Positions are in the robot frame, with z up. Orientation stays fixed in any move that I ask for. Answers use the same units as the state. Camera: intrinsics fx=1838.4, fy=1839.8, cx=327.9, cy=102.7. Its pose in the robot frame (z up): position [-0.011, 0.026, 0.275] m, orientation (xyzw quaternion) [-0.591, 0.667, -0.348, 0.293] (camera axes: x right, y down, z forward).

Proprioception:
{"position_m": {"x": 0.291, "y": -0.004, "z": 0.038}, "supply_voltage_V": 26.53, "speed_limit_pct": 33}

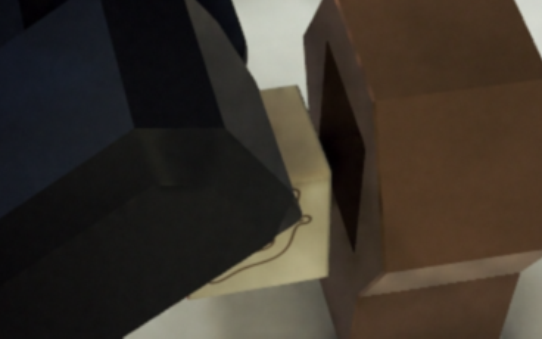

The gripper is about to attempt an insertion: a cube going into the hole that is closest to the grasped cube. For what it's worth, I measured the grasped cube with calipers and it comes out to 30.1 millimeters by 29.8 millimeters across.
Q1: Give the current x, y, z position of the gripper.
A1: {"x": 0.291, "y": -0.004, "z": 0.038}
